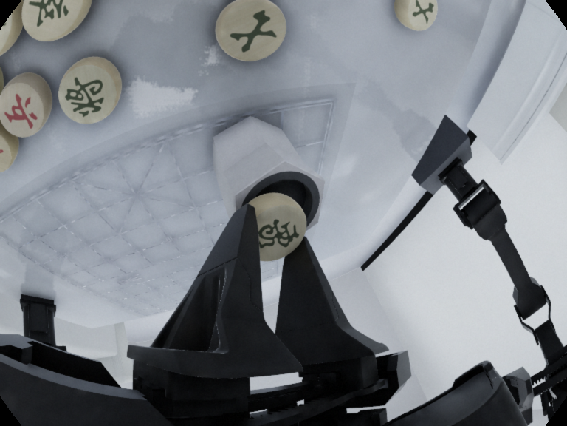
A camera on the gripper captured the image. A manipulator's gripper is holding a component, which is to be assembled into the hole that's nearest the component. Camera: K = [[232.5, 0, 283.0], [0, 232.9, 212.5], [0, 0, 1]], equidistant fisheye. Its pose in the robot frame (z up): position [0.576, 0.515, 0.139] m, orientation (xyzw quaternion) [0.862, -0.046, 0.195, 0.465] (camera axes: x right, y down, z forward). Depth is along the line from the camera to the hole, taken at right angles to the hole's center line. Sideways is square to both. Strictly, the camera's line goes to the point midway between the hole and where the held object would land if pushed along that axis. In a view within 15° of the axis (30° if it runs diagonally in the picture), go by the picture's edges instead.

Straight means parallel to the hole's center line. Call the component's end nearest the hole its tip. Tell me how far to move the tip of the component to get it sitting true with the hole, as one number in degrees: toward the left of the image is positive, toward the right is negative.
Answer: -4°
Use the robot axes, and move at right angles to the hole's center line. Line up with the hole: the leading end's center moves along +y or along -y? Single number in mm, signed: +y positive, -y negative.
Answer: 2.7
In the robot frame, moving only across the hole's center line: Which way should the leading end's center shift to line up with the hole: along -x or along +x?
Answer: +x
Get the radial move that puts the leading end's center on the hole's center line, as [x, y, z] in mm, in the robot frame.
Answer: [9.4, 2.7, -1.0]
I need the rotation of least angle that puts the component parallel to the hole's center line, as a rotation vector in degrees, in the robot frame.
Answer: [4, -3, 1]
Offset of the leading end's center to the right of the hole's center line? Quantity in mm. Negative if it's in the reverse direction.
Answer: -9.8
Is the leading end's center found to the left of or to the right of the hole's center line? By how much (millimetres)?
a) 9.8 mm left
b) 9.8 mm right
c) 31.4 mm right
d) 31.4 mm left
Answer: a
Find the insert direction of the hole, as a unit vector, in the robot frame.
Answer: [0.00, -0.34, -0.94]
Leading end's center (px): [267, 221]
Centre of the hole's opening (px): [281, 211]
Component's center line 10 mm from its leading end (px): [274, 231]
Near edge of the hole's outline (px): [267, 186]
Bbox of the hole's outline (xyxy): [248, 179, 312, 238]
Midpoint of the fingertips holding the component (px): [270, 224]
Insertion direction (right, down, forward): [-0.39, -0.55, 0.74]
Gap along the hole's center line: 1.6 mm
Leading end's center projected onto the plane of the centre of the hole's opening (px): [266, 219]
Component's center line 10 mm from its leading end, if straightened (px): [273, 232]
